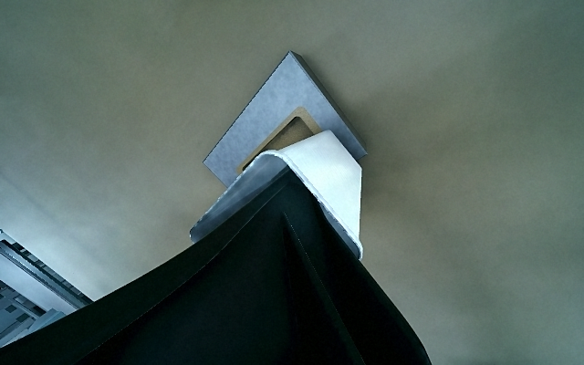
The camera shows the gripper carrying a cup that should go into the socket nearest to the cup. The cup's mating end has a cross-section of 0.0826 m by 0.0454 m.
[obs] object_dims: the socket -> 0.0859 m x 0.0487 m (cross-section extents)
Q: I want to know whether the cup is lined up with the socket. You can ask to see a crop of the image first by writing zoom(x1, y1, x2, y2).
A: zoom(210, 40, 450, 280)
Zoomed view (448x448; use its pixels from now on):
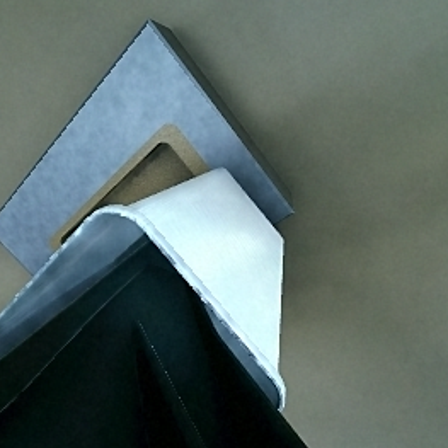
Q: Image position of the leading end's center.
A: [187, 254]
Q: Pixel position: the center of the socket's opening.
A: [135, 233]
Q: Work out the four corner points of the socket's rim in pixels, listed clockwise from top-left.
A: [57, 241], [164, 137], [232, 222], [114, 302]
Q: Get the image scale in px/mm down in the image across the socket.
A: 1.8
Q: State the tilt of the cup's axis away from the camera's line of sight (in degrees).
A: 27.8 degrees
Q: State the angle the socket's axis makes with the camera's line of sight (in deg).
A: 31.2 degrees
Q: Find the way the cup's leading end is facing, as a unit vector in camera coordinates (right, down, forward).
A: [0.39, -0.39, 0.84]
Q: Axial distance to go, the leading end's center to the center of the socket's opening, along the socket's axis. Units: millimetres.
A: 2.6 mm
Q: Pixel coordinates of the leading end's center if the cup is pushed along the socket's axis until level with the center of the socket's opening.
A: [188, 252]
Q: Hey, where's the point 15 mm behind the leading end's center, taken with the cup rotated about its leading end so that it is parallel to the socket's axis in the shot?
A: [180, 268]
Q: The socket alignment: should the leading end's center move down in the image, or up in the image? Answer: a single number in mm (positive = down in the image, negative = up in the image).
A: -6.7
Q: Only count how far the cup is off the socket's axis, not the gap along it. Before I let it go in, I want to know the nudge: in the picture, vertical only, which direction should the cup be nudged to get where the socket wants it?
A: Up
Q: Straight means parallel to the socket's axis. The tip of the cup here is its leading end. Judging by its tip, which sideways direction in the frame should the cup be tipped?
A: Left
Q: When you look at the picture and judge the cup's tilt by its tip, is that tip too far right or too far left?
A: The tip is too far right.
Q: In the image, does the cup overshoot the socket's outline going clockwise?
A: No.
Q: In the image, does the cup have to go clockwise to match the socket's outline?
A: Yes.
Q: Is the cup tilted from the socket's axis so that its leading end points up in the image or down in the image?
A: down
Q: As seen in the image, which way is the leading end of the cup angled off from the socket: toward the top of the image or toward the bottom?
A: bottom
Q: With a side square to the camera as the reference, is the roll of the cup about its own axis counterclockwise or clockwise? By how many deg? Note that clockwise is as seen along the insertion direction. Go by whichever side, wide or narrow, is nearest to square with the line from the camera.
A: clockwise, 11.9 degrees
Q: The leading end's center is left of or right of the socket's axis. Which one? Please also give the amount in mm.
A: right, 28.3 mm
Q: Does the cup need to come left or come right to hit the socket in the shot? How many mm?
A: Left, 28.3 mm
